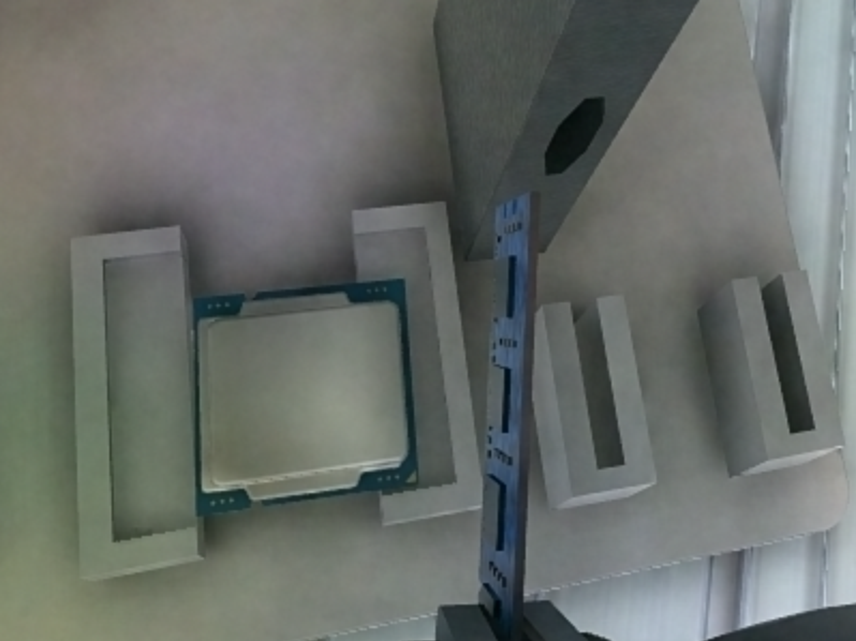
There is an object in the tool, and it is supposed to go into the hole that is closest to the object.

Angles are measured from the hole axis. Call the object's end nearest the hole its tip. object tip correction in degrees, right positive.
-11
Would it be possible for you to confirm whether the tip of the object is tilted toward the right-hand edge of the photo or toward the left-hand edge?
It is tilted toward the right-hand edge.
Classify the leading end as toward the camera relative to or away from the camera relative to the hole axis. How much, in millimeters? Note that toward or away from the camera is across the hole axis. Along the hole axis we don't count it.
14 mm toward
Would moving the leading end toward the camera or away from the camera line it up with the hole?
Away
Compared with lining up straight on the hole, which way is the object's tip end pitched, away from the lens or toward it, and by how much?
Toward the lens, 12°
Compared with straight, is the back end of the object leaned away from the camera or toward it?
Away from the camera
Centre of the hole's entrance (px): (572, 138)
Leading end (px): (516, 200)
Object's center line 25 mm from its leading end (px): (508, 381)
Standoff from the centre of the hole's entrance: 13 mm
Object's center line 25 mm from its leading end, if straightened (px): (543, 376)
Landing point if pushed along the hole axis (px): (504, 117)
